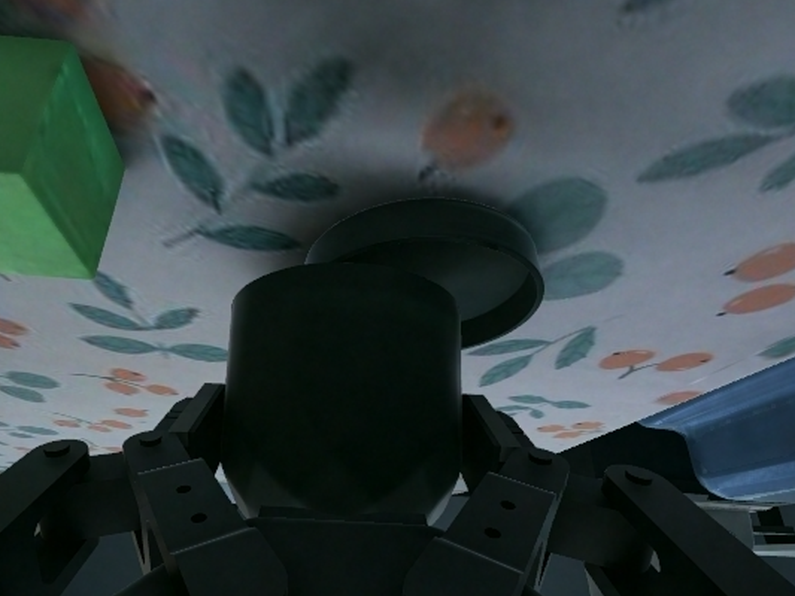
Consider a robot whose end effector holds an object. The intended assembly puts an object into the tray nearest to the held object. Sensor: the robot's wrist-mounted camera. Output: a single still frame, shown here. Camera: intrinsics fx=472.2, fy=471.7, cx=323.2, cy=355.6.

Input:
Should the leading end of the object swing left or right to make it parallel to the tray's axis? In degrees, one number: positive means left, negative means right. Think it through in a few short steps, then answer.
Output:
Leading end at [344, 323]
50 mm back along its center line: [339, 471]
If it were straight, that would be at [340, 471]
The difference has a component of 1.0 px left
At about 3.29 px/mm, that's 1.0 / 3.29 = 0.3 mm
Its rear end leans asin(0.3 / 50) = 0° that way
=> 0

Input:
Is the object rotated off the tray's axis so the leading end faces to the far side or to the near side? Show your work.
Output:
If it were straight, the object would be seen about 63° from end-on
It's seen about 65° from end-on
Its rear end leans 65 - 63 = 2° to the far side, so its leading end points to the near side
=> Near side

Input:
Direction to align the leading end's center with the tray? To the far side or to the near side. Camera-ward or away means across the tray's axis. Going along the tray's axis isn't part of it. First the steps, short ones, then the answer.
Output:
Leading end at [344, 323], tray at [416, 309]
Gap along the axis ≈ 9.0 mm
Pushed straight in, it lands at [345, 300]
Its miss has a component of 10.2 px to the near side
Scale that way ≈ 1.39 px/mm
Offset = 10.2 / 1.39 = 7.3 mm
=> Far side

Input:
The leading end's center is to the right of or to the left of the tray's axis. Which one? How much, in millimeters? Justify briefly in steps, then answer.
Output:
Leading end at [344, 323], tray at [416, 309]
Gap along the axis ≈ 9.0 mm
Pushed straight in, it lands at [345, 300]
Its miss has a component of 71.4 px left
Scale that way ≈ 2.84 px/mm
Offset = 71.4 / 2.84 = 25.1 mm
=> 25.1 mm left

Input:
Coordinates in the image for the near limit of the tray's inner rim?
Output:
[425, 240]

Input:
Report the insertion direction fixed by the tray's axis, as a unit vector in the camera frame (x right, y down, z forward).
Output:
[0.04, -0.92, 0.39]

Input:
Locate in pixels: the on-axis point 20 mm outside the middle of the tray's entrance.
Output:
[418, 361]

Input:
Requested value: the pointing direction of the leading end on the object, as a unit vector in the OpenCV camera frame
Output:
[0.05, -0.93, 0.36]
